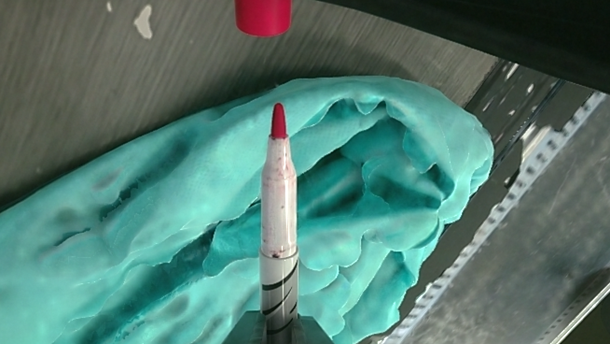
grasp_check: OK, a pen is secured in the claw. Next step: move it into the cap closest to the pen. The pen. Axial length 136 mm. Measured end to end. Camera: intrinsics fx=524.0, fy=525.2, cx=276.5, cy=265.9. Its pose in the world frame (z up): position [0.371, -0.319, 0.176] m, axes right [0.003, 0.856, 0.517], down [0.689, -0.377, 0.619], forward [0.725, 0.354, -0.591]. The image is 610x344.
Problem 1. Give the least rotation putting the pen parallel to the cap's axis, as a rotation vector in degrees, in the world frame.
[0, 14, 7]

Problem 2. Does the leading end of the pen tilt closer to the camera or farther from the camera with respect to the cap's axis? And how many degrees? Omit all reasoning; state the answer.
15.2° farther

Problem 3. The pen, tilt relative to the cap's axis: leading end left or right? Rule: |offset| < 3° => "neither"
neither

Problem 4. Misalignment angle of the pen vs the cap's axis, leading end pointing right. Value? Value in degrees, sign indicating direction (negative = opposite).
-0.9

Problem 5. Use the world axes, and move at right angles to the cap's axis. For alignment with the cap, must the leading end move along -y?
Yes

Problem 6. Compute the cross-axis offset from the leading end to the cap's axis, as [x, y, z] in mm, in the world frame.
[-0.2, -0.6, -5.3]

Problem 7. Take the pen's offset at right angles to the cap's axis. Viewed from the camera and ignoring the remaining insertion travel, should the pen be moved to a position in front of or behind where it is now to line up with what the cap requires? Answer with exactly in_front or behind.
behind

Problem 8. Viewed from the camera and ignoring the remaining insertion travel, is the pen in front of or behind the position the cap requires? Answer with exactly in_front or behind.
in_front

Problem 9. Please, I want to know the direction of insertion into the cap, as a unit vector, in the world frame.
[-1.00, 0.00, 0.03]

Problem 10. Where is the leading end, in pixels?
(278, 102)

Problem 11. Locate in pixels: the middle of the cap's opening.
(263, 24)

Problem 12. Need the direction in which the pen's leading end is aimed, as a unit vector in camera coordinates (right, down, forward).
[0.00, -0.84, -0.54]

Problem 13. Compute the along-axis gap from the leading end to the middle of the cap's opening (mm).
14

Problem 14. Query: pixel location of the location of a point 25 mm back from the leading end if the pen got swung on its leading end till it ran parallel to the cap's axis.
(276, 193)

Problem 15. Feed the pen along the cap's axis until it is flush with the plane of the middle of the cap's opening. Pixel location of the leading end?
(279, 34)

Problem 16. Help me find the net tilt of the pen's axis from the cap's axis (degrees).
15.2
